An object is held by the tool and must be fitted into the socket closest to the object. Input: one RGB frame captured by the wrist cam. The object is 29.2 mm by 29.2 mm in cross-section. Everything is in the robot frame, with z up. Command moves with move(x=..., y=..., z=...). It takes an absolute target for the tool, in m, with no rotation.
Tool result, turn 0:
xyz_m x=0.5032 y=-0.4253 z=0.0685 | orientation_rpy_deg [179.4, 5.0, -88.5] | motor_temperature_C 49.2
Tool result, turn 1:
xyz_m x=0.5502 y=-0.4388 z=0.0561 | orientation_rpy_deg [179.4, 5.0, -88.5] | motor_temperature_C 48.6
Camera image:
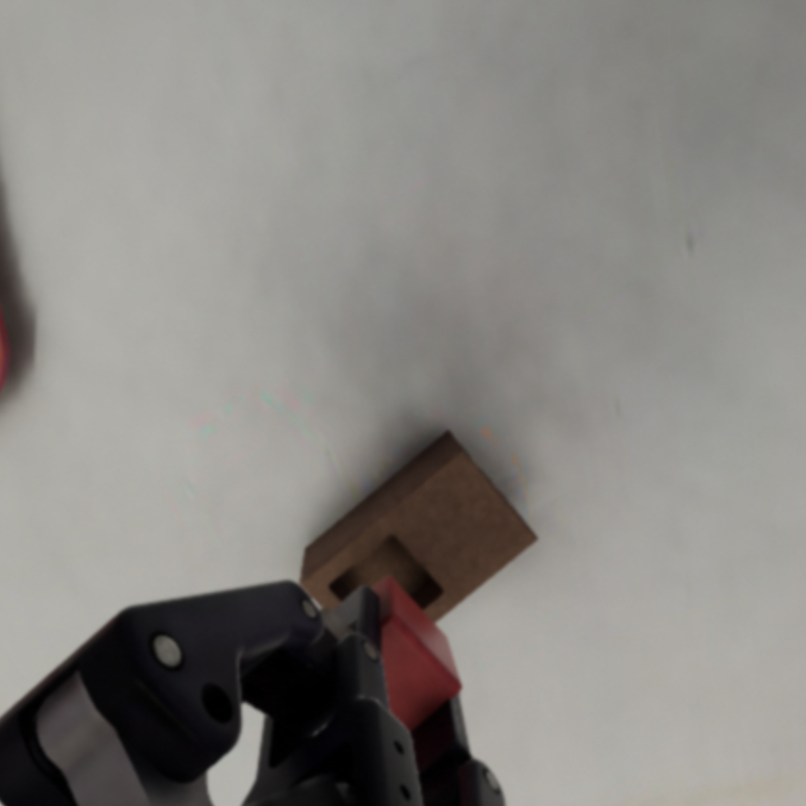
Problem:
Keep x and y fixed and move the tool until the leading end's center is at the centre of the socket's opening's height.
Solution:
move(x=0.5502, y=-0.4388, z=0.0320)

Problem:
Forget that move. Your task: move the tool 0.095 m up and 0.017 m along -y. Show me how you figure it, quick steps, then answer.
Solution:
Now at x=0.5502 y=-0.4388 z=0.0561
Move by x=0.0000 y=-0.0170 z=0.0950
x: 0.5502 + 0.0000 = 0.5502
y: -0.4388 - 0.0170 = -0.4558
z: 0.0561 + 0.0950 = 0.1511
Final answer: move(x=0.5502, y=-0.4558, z=0.1511)
